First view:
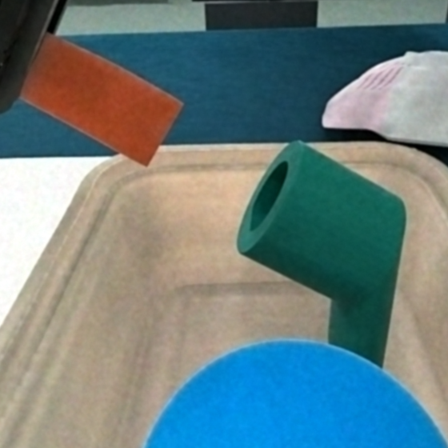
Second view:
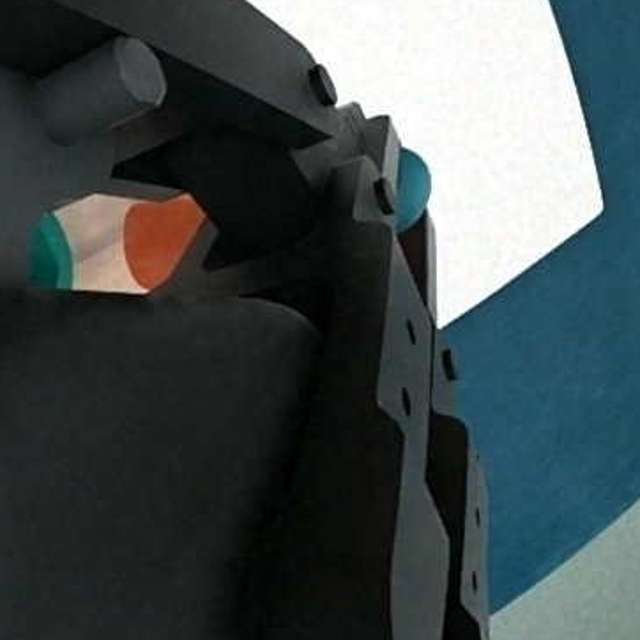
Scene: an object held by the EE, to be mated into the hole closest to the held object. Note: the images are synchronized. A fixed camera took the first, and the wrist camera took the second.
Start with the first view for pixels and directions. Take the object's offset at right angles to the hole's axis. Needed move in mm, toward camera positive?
1.0 mm
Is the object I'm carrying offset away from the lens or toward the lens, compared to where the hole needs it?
It's offset away from the lens.
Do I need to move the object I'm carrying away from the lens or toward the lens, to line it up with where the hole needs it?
I need to move it toward the lens.
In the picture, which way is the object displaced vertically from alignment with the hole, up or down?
Up
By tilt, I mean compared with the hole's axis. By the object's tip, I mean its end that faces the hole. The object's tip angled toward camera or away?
toward
